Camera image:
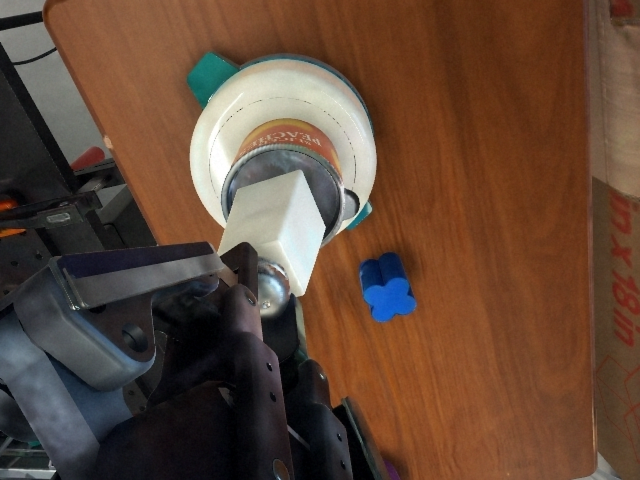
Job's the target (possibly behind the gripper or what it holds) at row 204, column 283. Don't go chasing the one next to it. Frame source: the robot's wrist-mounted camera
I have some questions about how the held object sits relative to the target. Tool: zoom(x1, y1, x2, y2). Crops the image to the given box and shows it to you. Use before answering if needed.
zoom(170, 110, 440, 380)
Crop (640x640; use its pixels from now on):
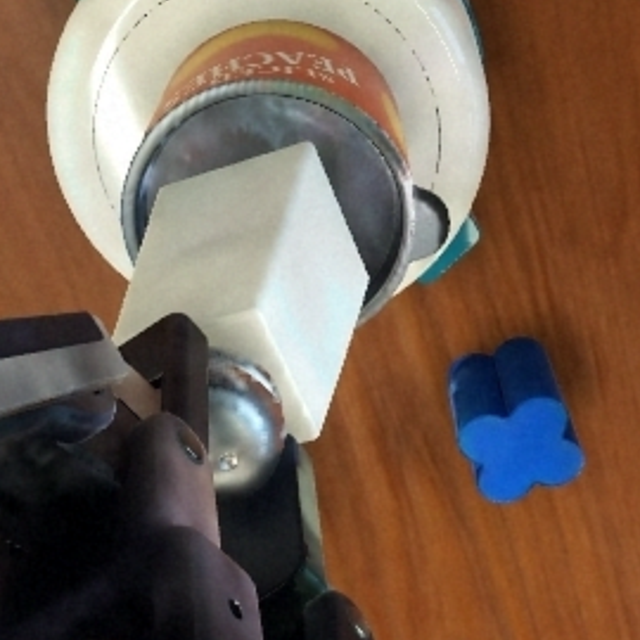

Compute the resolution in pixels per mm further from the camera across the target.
4.2

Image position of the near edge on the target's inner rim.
(286, 96)

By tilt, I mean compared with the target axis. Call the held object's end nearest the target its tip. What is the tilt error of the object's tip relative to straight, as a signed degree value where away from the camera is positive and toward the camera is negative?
-5°

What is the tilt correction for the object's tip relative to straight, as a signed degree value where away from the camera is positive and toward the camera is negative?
+5°

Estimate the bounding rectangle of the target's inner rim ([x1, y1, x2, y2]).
[137, 95, 402, 340]

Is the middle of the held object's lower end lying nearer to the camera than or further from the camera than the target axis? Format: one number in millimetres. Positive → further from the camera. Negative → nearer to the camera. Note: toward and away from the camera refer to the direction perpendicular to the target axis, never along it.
0

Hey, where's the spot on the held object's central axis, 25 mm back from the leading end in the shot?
(248, 294)

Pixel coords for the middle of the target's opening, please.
(269, 224)

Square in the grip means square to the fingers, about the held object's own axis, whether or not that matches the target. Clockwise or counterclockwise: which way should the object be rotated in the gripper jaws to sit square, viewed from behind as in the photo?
Counterclockwise

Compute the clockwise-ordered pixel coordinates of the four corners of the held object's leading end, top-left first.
(157, 185), (312, 136), (371, 279), (225, 320)

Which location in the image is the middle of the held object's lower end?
(266, 233)

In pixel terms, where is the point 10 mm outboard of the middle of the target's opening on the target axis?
(267, 243)

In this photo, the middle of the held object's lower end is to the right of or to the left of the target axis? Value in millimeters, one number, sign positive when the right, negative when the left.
0

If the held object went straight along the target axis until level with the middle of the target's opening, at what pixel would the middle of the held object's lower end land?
(267, 224)

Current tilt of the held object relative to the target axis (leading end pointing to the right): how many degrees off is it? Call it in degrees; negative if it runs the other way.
4

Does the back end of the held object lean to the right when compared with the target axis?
no

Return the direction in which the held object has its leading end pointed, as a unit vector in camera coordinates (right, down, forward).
[0.07, -0.53, 0.85]
